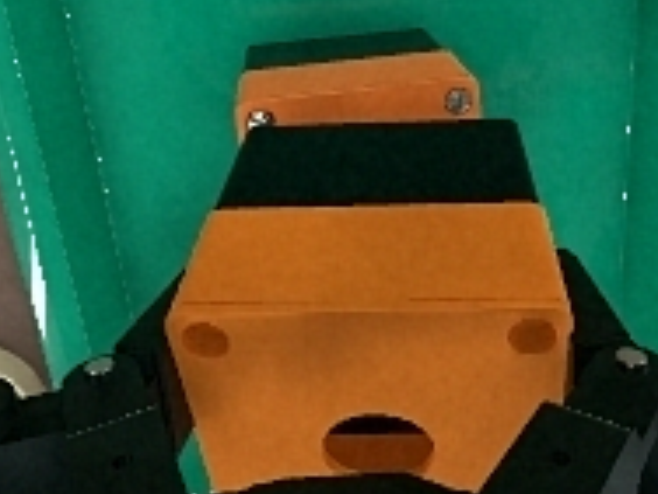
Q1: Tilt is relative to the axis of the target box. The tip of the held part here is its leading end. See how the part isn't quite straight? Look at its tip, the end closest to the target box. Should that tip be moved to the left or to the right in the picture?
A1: Left
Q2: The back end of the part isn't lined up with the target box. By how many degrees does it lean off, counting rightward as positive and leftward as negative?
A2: -14°
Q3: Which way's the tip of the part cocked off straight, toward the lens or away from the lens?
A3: Toward
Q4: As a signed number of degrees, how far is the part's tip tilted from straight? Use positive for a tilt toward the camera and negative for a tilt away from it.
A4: +7°
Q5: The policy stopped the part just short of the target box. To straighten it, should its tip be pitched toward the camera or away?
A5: Its tip should be pitched away from the camera.
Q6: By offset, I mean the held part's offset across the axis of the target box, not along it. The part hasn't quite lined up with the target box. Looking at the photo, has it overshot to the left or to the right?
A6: It has overshot to the right.
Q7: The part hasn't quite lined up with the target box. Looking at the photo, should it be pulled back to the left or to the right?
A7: It should be pulled back to the left.
